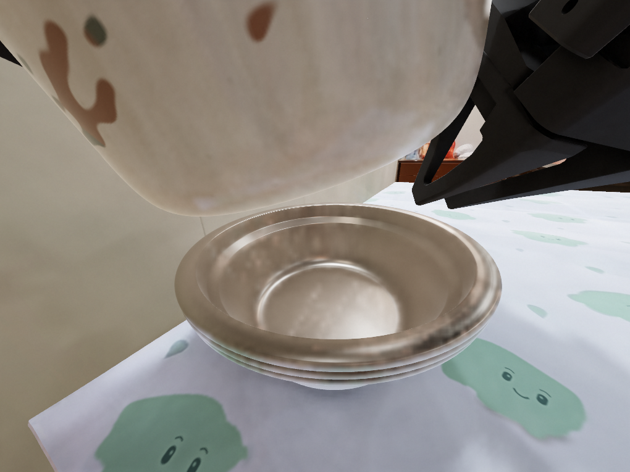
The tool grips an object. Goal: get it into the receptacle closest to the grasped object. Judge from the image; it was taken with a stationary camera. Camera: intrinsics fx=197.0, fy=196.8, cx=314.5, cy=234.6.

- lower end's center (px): [304, 160]
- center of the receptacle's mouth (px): [327, 234]
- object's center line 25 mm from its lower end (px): [288, 109]
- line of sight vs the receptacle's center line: 67 degrees
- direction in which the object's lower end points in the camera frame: [0.29, 0.82, 0.49]
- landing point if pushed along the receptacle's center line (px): [308, 240]

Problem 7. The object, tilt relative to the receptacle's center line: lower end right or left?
right

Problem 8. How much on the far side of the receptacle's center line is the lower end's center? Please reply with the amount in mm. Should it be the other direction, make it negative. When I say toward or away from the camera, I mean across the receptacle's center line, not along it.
-9

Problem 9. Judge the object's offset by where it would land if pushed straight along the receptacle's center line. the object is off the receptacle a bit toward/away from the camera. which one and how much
toward, 9 mm

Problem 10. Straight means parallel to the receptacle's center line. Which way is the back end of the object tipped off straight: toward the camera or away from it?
The back end is tipped toward the camera.
